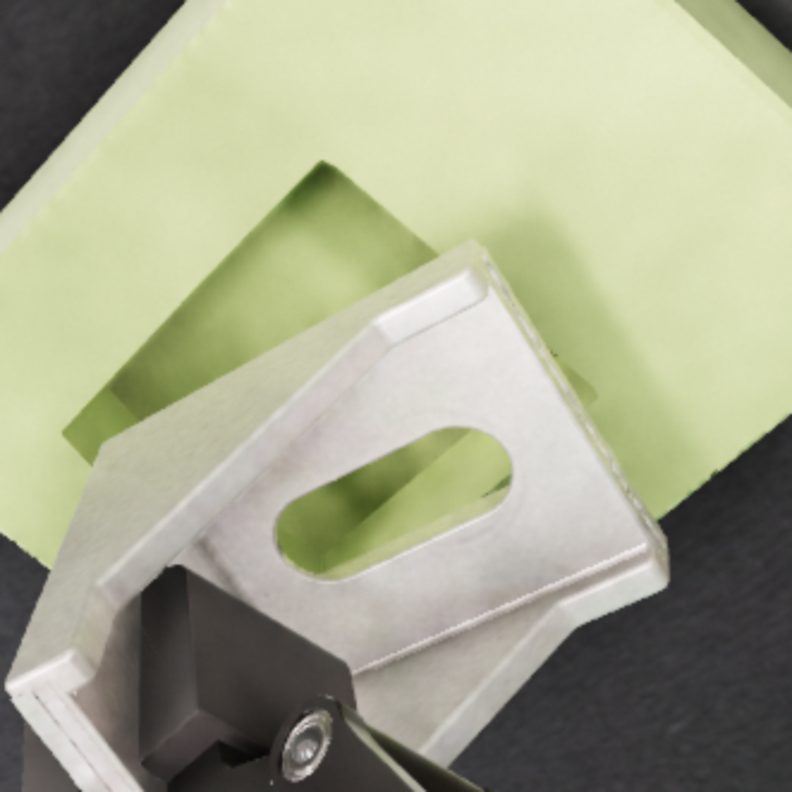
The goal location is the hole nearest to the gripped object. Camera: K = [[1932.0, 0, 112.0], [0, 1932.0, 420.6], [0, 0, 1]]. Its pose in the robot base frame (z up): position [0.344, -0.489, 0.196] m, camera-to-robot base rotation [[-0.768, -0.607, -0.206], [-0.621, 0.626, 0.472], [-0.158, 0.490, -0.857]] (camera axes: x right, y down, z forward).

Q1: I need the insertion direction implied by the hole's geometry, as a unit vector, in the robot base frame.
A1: [0.00, 0.00, -1.00]

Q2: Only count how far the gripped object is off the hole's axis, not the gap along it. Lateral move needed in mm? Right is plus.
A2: -6.4 mm

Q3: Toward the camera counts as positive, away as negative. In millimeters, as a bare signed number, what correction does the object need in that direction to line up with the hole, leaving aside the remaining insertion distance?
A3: -3.6

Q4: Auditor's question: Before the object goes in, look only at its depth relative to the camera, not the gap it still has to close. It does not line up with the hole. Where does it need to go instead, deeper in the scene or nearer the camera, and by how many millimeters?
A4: Deeper in the scene, 3.6 mm

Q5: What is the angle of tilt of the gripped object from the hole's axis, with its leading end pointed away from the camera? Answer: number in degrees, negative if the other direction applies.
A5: 1

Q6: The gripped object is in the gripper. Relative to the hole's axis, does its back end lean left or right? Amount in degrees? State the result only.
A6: 1° left

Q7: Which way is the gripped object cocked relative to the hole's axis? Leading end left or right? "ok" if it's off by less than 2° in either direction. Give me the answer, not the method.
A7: ok

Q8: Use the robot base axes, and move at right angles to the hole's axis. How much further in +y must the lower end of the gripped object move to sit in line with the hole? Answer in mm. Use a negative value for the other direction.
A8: 6.7

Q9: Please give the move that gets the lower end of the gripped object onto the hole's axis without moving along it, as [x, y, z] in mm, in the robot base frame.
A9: [3.0, 6.7, 0.0]

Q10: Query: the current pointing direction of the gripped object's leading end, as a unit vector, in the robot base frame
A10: [-0.03, 0.01, -1.00]

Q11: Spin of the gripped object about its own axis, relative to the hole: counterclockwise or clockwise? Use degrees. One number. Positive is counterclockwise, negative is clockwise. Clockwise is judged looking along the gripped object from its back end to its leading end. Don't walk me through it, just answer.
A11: -16

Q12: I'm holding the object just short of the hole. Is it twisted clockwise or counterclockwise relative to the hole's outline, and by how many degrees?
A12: Clockwise, 16 degrees.

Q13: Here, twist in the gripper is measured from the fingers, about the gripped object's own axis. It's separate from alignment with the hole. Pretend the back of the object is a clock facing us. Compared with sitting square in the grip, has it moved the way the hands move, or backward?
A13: It has moved the way the hands move, 16°.

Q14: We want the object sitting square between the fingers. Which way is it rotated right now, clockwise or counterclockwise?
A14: Right now it's rotated clockwise, by 16°.
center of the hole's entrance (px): [313, 420]
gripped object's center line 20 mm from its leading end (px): [361, 601]
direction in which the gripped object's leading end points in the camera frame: [0.17, -0.47, 0.87]
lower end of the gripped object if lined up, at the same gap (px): [301, 506]
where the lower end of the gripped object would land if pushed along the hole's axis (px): [381, 395]
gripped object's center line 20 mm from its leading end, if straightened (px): [364, 606]
